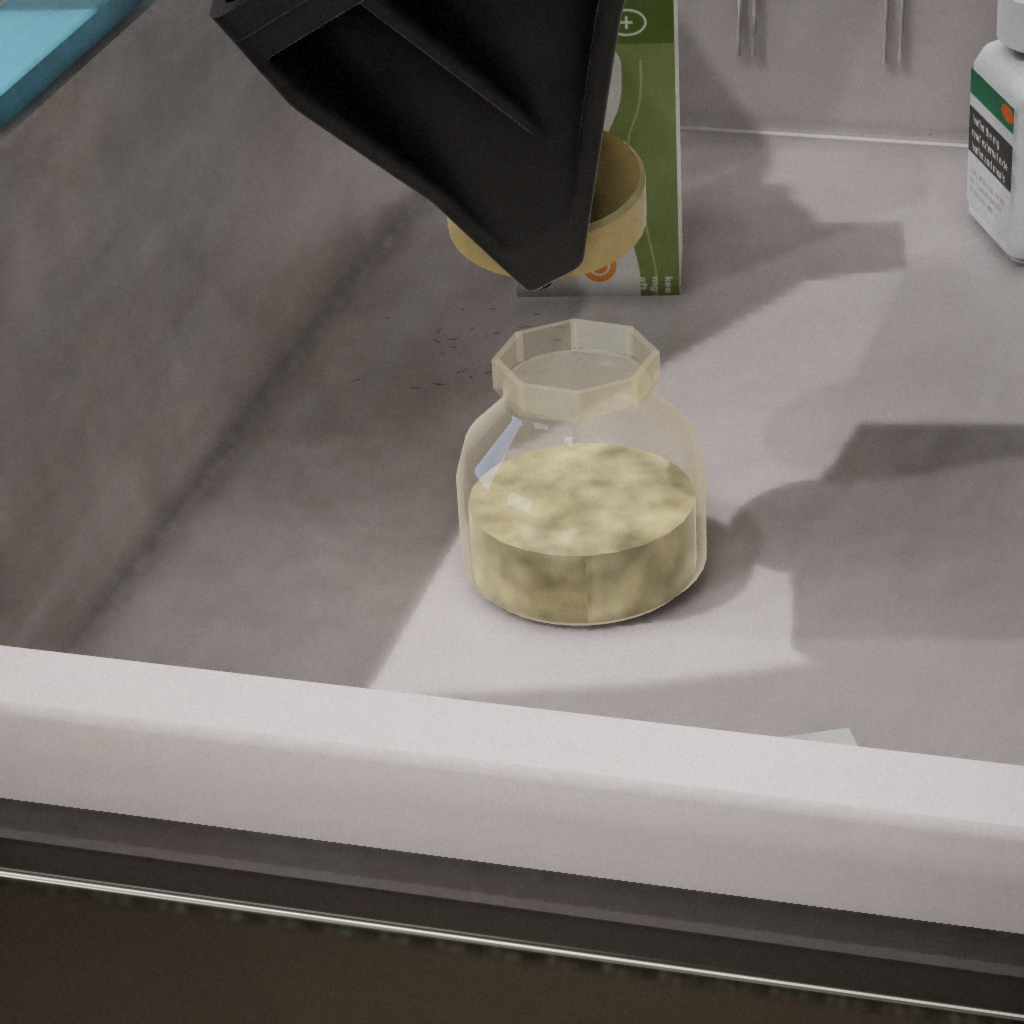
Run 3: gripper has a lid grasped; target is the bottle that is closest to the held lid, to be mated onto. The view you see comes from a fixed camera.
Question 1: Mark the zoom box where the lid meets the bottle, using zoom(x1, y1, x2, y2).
zoom(350, 90, 730, 470)
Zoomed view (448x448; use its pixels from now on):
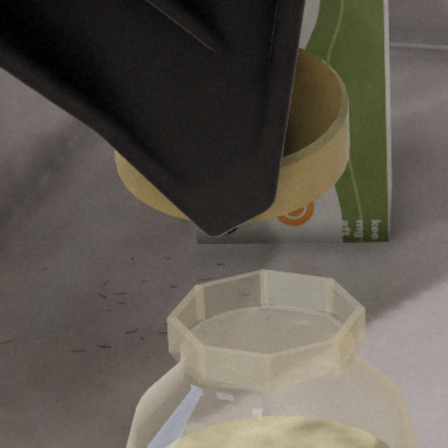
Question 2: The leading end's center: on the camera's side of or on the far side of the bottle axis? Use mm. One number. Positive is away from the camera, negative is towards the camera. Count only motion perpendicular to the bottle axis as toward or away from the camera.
7.5
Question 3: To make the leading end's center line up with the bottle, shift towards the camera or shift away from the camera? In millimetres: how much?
7.5 mm towards
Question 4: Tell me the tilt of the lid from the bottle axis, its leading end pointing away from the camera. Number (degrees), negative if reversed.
12.3
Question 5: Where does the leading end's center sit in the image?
(232, 151)
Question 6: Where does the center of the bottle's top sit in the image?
(266, 313)
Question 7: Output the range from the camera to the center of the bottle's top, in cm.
52.4 cm
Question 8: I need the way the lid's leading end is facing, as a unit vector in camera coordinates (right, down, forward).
[0.05, 0.74, 0.67]
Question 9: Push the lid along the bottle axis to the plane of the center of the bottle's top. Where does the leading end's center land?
(239, 293)
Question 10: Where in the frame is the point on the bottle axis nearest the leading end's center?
(260, 170)
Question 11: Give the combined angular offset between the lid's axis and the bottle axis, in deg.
12.3
